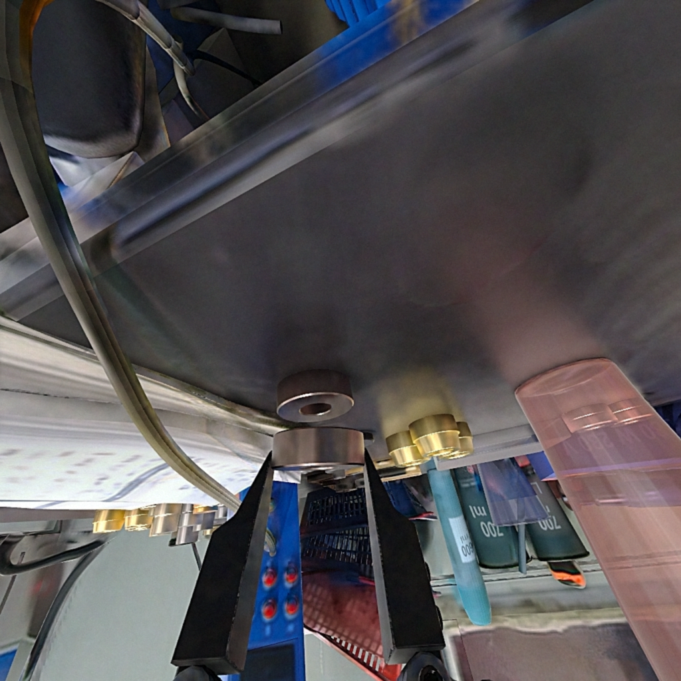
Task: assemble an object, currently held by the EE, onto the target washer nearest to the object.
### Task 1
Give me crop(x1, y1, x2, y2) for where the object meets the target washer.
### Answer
crop(230, 330, 400, 500)
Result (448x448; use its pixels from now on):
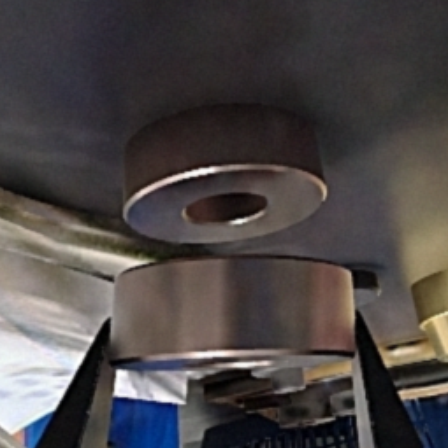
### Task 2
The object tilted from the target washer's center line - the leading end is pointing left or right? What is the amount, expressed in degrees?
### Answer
Right, 5.6°
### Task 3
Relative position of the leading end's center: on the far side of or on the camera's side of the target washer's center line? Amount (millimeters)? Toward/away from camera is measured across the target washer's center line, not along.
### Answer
Camera's side, 11.0 mm
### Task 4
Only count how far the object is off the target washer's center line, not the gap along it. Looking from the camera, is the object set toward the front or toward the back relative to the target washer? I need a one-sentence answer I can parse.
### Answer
It is set toward the front.
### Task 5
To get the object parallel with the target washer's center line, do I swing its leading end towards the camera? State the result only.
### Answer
No
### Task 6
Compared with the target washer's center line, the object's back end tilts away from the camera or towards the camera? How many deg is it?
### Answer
Away, 6.1°
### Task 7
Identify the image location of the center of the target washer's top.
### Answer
[227, 210]
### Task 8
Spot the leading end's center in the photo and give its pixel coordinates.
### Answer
[234, 276]
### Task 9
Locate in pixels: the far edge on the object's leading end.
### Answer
[237, 293]
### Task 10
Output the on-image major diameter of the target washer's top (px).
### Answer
206 px
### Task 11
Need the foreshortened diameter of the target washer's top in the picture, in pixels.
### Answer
73 px
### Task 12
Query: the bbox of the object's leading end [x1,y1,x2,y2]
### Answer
[115, 253, 351, 293]
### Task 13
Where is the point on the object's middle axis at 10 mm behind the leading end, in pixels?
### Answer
[234, 340]
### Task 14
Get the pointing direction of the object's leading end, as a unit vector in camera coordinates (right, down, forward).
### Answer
[-0.04, -0.88, 0.48]
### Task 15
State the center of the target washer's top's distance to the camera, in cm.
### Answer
14.2 cm
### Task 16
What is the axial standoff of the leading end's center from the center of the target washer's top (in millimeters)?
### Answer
15.8 mm
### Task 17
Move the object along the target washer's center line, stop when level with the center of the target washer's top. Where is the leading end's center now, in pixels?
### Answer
[226, 188]
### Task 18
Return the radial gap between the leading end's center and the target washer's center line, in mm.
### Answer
11.0 mm
